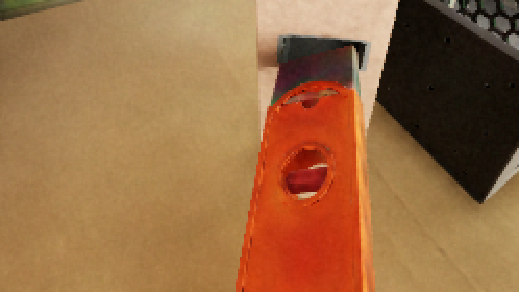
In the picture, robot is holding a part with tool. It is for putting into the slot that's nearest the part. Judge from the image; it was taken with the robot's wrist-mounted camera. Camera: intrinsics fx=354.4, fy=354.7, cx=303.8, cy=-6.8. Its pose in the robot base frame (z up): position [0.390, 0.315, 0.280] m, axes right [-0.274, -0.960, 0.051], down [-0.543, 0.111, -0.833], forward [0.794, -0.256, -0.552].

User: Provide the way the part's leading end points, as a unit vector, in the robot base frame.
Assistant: [0.94, -0.33, 0.08]

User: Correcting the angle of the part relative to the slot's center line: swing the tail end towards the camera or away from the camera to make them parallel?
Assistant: Towards

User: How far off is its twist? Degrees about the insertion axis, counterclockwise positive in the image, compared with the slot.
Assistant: +25

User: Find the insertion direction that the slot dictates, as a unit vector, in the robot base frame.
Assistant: [0.94, -0.33, 0.00]

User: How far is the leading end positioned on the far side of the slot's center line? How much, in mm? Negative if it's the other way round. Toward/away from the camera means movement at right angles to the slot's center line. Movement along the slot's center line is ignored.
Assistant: -2

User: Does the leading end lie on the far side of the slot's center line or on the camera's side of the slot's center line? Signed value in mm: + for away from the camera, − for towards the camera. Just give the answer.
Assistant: -2

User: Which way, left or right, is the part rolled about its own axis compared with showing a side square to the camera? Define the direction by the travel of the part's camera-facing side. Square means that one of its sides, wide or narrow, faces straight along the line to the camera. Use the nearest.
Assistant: Left

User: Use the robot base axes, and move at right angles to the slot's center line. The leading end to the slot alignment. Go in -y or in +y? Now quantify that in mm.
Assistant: -y, 2 mm
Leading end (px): [318, 57]
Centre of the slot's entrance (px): [322, 52]
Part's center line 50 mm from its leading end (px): [313, 150]
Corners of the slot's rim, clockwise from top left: [282, 35], [366, 41], [361, 69], [281, 62]
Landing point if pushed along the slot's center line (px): [318, 50]
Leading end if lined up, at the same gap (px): [322, 60]
